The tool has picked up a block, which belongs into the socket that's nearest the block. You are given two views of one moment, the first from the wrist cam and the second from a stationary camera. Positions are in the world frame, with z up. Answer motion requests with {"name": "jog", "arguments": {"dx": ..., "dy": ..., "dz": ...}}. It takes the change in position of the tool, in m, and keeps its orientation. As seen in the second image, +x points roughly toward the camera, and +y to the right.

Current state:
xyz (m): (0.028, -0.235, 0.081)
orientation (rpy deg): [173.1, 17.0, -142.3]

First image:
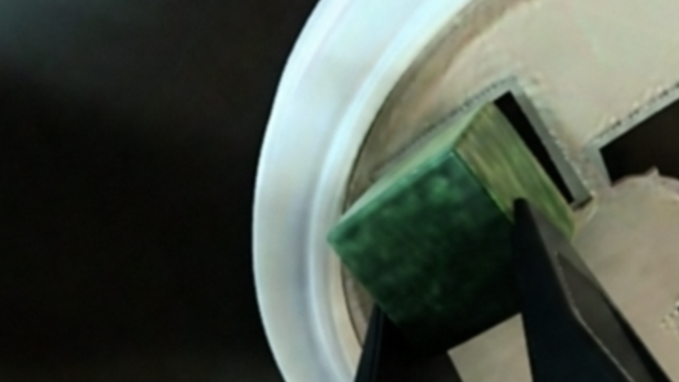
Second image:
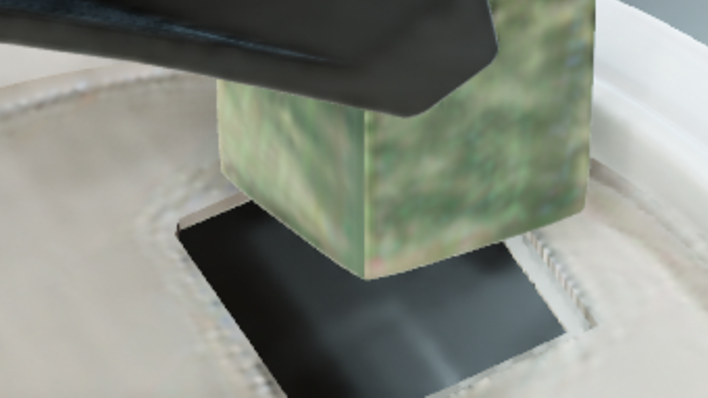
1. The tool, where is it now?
(0.028, -0.235, 0.081)

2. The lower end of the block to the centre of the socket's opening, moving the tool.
{"name": "jog", "arguments": {"dx": 0.003, "dy": -0.002, "dz": -0.009}}
